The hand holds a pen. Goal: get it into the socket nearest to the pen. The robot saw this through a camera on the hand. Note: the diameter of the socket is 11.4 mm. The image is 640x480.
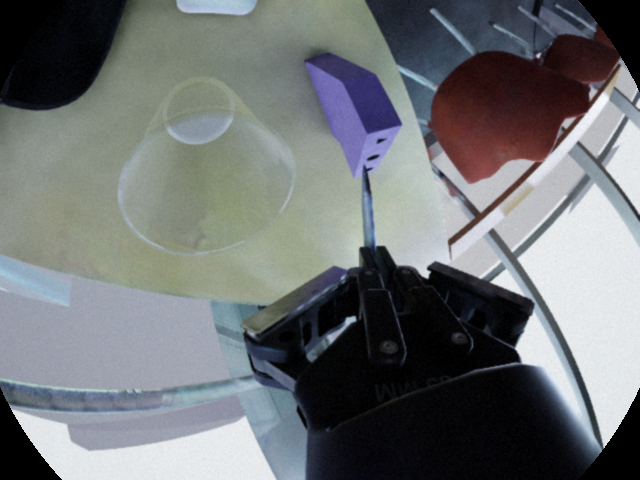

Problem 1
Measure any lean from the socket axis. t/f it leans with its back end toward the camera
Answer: true

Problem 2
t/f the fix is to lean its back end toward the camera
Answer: false

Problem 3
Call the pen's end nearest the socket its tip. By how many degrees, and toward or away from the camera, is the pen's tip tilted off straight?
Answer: 17 degrees, away from the camera.

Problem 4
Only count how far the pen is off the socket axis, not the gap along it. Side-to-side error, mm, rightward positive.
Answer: -9 mm

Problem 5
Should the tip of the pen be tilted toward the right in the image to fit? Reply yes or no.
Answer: no

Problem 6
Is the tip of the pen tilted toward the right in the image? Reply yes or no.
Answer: yes

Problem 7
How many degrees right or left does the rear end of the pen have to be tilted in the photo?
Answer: 14° right.
